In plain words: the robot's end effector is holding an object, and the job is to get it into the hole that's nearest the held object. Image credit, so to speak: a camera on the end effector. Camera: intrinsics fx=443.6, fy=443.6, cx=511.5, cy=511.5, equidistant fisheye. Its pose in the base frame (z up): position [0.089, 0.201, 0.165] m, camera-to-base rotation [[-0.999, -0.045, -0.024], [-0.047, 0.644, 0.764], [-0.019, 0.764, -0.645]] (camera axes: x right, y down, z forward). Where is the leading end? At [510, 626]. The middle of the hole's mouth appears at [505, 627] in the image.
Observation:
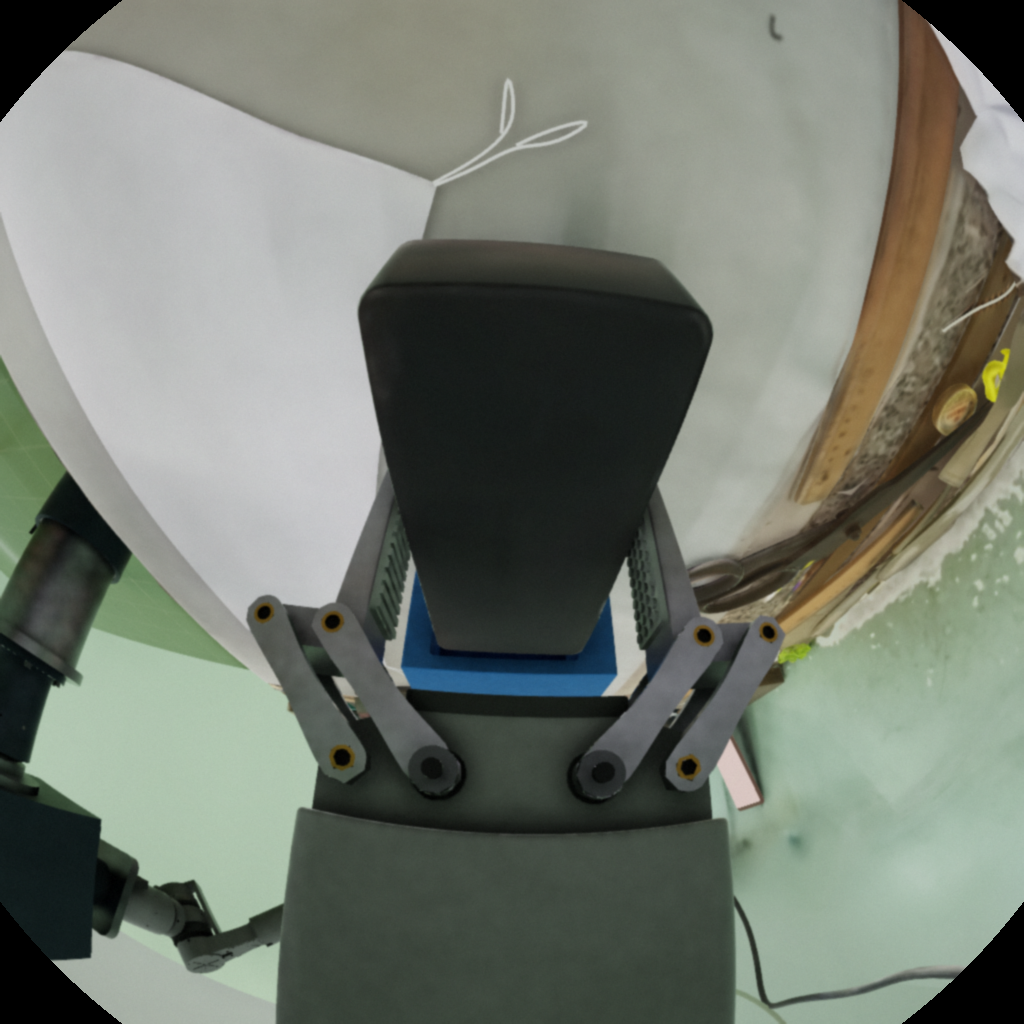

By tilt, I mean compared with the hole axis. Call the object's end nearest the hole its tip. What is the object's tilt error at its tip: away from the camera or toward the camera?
The tip is off by 1.6° away from the camera.
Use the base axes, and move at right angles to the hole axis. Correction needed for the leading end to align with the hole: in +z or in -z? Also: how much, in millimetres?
0.2 mm -z
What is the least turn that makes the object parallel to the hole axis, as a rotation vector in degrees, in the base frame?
[2, 0, -1]
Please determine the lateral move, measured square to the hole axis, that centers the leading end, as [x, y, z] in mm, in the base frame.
[2.9, 0.0, -0.2]
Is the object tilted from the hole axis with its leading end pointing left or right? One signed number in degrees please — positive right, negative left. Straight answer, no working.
0.4
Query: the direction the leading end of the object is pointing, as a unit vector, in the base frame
[-0.01, 1.00, -0.03]
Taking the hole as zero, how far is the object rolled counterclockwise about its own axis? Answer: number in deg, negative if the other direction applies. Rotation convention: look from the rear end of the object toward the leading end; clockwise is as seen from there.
-0.5
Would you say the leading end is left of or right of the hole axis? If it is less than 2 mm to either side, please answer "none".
right
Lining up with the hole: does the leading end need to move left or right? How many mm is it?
2.9 mm left
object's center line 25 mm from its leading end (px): [512, 605]
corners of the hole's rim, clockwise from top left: [436, 595], [575, 600], [579, 660], [429, 654]
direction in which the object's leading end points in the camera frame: [-0.04, 0.62, 0.78]
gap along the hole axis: 2.6 mm
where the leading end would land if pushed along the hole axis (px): [510, 628]
